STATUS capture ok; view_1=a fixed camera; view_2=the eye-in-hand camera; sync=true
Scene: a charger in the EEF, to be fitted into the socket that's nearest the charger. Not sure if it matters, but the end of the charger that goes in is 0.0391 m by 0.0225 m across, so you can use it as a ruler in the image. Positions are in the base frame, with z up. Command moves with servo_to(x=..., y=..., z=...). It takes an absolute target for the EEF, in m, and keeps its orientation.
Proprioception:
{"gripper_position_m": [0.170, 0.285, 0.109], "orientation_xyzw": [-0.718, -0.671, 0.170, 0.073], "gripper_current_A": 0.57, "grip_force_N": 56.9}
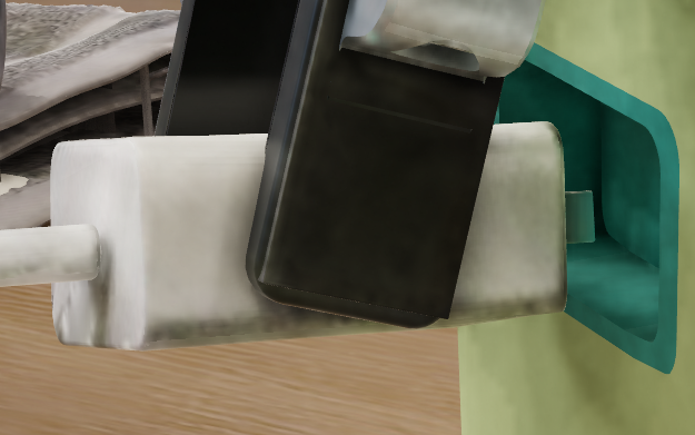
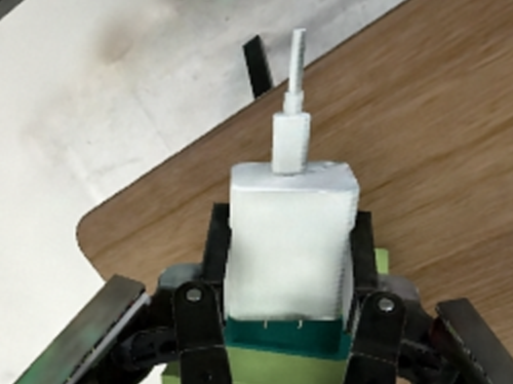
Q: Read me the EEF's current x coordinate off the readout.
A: 0.170
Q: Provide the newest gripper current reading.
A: 0.57 A
